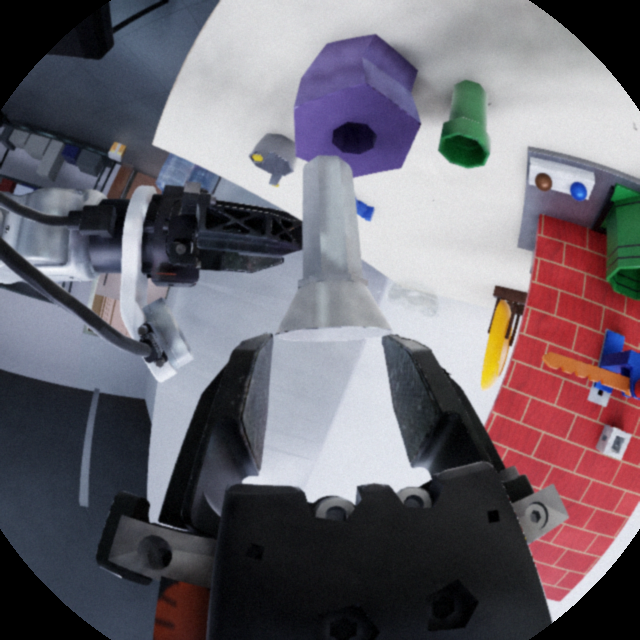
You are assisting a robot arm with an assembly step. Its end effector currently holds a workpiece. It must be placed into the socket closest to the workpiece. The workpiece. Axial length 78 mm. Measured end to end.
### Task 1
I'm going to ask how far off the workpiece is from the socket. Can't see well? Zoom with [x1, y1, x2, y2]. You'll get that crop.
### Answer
[190, 50, 470, 330]
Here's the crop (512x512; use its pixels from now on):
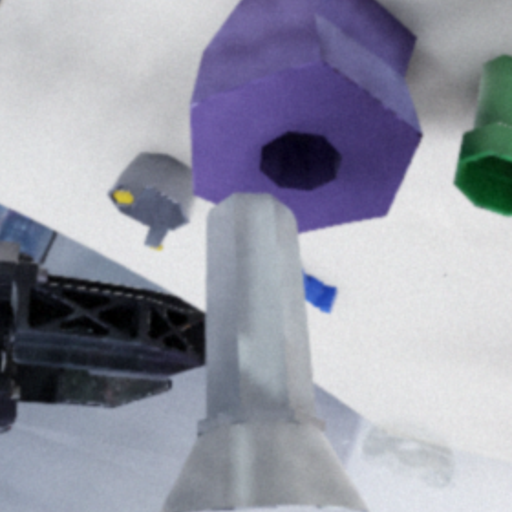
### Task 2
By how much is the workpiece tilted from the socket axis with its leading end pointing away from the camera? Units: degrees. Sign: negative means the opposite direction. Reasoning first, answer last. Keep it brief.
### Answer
Leading end at (249, 219)
50 mm back along its center line: (258, 393)
If it were straight, that would be at (238, 391)
The difference has a component of 1.4 px further from the camera
At about 1.79 px/mm, that's 1.4 / 1.79 = 0.8 mm
Its tail end leans asin(0.8 / 50) = 1° that way, so its leading end points nearer to the camera
So: -1
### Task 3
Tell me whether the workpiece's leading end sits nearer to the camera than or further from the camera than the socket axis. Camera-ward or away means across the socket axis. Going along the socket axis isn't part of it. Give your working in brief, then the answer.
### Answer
Leading end at (249, 219), socket at (300, 162)
Gap along the axis ≈ 27.8 mm
Pushed straight in, it lands at (254, 154)
Its miss has a component of 6.1 px nearer to the camera
Scale that way ≈ 2.44 px/mm
Offset = 6.1 / 2.44 = 2.5 mm
So: nearer
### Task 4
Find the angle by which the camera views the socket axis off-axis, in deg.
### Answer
40°
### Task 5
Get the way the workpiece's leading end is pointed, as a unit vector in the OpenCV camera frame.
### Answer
[-0.03, -0.99, 0.17]
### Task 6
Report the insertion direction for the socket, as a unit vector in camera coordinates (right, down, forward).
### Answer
[0.06, -0.98, 0.18]
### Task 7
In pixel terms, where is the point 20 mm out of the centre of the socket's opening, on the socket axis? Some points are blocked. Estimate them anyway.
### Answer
(301, 207)
